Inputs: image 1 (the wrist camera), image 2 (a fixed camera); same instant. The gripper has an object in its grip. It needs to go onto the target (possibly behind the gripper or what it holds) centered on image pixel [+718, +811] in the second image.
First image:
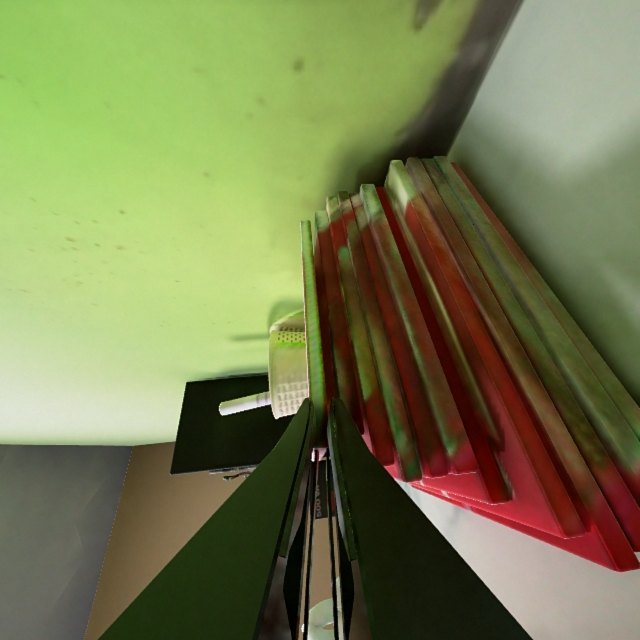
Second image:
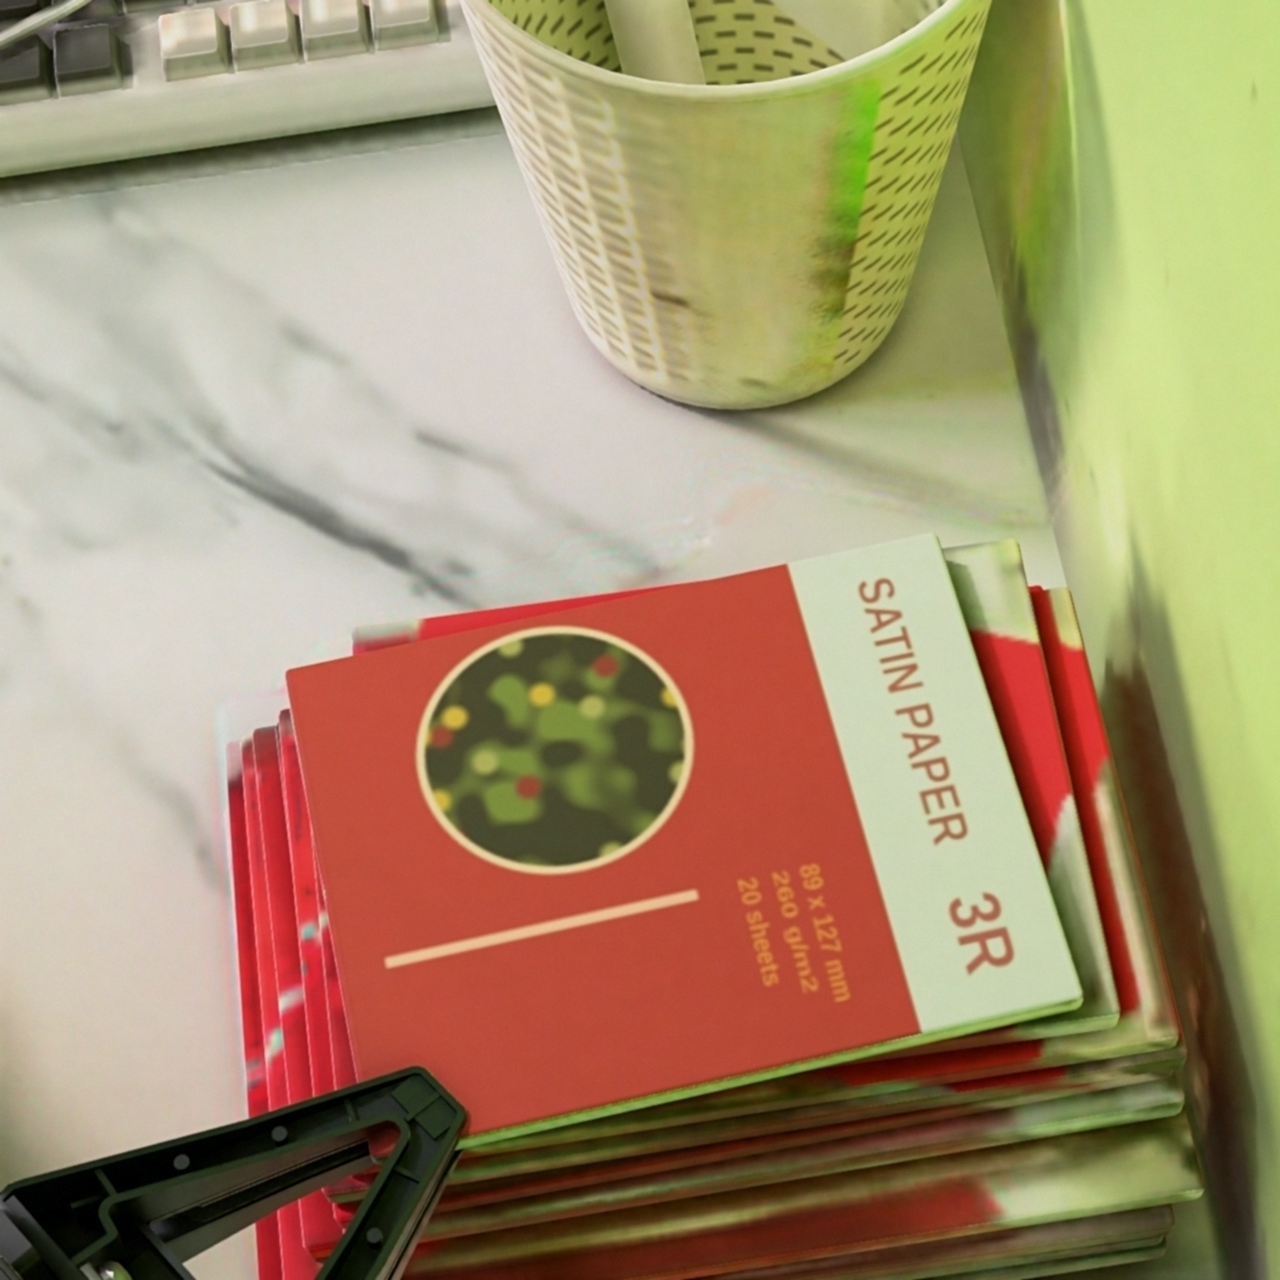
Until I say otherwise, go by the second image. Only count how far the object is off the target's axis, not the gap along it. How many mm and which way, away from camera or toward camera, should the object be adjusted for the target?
8 mm away from the camera.
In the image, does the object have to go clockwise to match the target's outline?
Yes.
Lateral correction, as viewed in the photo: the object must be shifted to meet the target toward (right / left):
Right
